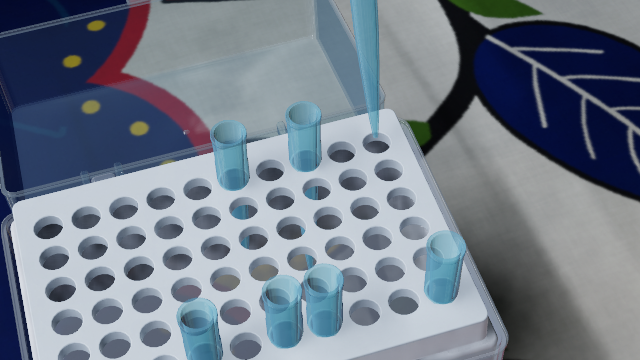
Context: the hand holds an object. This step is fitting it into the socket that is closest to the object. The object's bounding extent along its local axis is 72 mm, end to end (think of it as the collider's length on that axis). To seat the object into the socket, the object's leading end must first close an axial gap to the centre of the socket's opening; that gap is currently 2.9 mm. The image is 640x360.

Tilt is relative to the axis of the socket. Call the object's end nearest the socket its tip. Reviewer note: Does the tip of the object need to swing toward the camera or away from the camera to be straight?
The tip needs to swing 7° away from the camera.

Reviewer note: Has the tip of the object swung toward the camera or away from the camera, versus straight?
The tip has swung 7° toward the camera.
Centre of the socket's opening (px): [376, 142]
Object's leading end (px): [375, 136]
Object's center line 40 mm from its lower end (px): [365, 21]
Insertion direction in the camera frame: [0.04, 0.63, 0.78]
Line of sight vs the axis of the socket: 41 deg
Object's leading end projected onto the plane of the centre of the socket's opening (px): [375, 143]
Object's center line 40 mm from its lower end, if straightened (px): [375, 33]
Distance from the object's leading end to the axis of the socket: 0 mm
